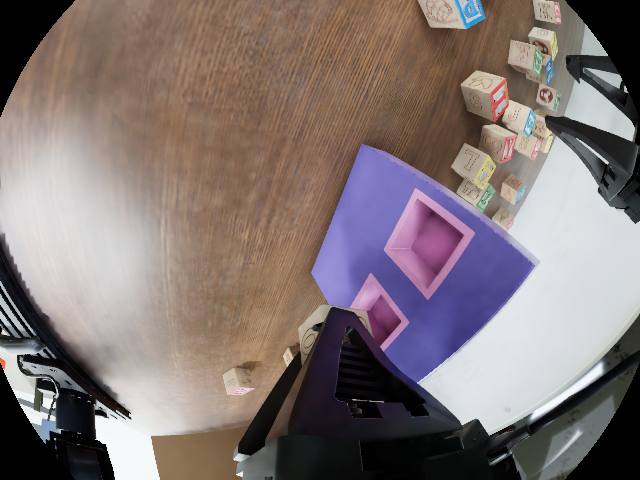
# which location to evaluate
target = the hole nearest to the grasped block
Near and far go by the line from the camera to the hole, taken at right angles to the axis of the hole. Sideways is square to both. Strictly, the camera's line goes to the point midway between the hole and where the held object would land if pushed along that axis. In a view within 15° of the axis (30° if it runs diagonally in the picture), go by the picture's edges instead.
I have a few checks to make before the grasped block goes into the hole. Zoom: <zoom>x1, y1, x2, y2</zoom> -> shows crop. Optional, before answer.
<zoom>270, 250, 440, 420</zoom>
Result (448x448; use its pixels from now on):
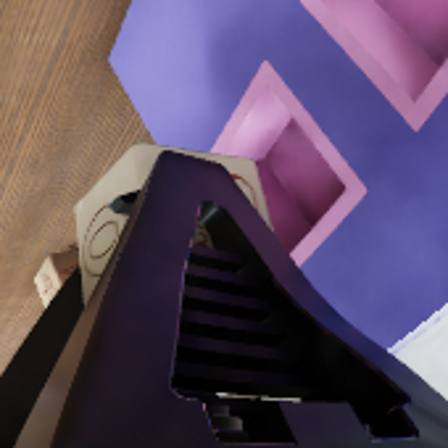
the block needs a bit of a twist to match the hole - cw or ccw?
ccw
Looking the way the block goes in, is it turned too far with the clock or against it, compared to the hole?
With it
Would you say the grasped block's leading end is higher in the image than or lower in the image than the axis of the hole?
lower
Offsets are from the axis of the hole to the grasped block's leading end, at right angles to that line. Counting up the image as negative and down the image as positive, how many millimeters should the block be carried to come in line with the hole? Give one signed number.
-13 mm
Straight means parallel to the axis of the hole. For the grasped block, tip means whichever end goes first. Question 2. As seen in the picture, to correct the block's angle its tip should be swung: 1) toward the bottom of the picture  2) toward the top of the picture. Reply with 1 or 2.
2
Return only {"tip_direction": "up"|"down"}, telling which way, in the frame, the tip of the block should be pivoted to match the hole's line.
{"tip_direction": "up"}
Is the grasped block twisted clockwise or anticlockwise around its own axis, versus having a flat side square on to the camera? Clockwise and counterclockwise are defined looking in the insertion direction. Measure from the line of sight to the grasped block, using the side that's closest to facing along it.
anticlockwise
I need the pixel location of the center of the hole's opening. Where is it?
(272, 178)
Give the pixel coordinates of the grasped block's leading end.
(232, 250)
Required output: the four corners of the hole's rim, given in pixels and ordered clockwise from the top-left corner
(267, 82), (347, 188), (276, 268), (213, 169)
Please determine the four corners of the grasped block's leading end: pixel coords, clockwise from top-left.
(184, 219), (257, 158), (293, 288), (206, 334)
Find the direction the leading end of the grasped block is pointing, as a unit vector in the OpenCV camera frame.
[0.88, 0.27, 0.40]
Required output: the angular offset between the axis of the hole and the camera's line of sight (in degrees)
48
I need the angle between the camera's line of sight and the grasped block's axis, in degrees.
53
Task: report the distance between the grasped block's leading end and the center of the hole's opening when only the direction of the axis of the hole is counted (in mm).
15
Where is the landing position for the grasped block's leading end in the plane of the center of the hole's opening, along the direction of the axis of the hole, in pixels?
(283, 233)
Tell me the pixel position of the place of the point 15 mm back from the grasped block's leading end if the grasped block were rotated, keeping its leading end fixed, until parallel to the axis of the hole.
(175, 267)
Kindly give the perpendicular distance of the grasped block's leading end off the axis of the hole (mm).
13
